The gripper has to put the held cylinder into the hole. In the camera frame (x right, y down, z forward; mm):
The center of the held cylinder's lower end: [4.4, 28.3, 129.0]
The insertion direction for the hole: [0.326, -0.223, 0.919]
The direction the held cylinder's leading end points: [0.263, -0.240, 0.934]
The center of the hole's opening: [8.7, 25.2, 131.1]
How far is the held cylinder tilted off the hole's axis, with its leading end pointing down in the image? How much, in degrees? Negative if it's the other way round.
-1

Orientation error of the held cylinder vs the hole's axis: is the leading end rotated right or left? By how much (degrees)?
4° left

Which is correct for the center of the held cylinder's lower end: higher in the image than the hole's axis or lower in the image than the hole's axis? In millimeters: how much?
3 mm lower

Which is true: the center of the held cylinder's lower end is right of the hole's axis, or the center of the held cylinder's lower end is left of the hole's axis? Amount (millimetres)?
3 mm left
